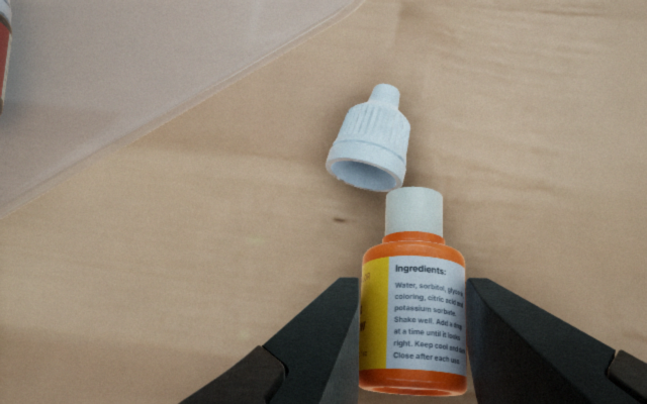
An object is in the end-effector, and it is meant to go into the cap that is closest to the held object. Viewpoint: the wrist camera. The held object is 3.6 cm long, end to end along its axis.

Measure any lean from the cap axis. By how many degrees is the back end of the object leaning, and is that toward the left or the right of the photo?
12°, toward the right.
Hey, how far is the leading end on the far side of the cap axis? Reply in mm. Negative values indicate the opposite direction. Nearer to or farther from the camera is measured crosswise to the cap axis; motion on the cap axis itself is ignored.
-10.8
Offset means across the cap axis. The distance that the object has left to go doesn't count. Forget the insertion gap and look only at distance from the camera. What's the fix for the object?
Move it away from the camera.
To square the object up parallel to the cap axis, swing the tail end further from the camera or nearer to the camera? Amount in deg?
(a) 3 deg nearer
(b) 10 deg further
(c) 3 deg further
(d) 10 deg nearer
c
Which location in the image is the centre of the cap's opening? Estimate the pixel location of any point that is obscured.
(363, 175)
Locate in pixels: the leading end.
(414, 197)
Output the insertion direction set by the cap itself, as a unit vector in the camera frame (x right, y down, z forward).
[0.27, -0.92, 0.30]
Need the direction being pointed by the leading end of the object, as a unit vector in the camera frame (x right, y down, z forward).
[0.07, -0.93, 0.36]
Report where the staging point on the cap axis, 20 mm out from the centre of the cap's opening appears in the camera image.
(338, 263)
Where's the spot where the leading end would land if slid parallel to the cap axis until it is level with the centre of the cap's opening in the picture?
(420, 170)
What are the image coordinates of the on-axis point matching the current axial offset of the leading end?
(356, 200)
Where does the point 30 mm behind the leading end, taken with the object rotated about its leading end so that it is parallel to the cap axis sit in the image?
(376, 350)
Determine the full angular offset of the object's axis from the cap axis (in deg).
12 deg
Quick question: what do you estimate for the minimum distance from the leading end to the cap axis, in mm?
15.5 mm
